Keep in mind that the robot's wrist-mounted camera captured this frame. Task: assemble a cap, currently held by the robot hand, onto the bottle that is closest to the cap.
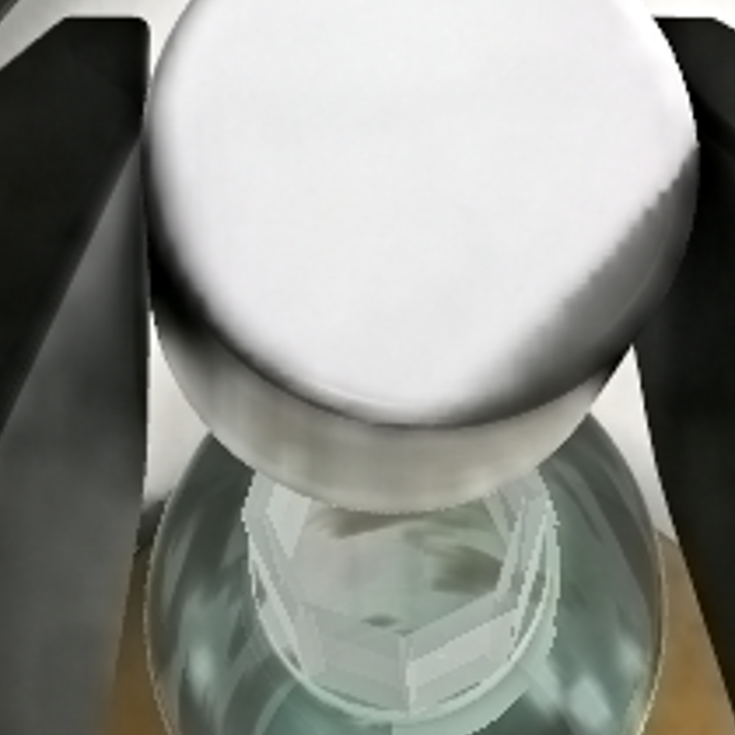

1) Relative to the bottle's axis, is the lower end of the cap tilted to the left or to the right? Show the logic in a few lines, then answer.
Lower end at [387, 270]
20 mm back along its center line: [419, 147]
If it were straight, that would be at [377, 100]
The difference has a component of 39.2 px to the right
At about 24.79 px/mm, that's 39.2 / 24.79 = 1.6 mm
Its top leans asin(1.6 / 20) = 5° that way, so its lower end points to the left
=> Left
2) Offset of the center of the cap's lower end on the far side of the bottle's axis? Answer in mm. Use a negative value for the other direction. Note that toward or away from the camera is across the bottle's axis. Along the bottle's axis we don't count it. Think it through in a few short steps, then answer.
Lower end at [387, 270], bottle at [395, 502]
Gap along the axis ≈ 29.5 mm
Pushed straight on, it lands at [397, 441]
Its miss has a component of 61.7 px further from the camera
Scale that way ≈ 16.89 px/mm
Offset = 61.7 / 16.89 = 3.7 mm
=> 3.7
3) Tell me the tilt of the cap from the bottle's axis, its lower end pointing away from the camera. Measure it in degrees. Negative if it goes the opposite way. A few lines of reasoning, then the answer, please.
Lower end at [387, 270]
20 mm back along its center line: [419, 147]
If it were straight, that would be at [377, 100]
The difference has a component of 46.9 px nearer to the camera
At about 22.85 px/mm, that's 46.9 / 22.85 = 2.1 mm
Its top leans asin(2.1 / 20) = 6° that way, so its lower end points further from the camera
=> 6
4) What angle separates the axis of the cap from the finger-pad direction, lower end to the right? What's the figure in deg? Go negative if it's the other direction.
1
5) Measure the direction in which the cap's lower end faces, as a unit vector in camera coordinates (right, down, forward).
[-0.02, 0.40, 0.92]
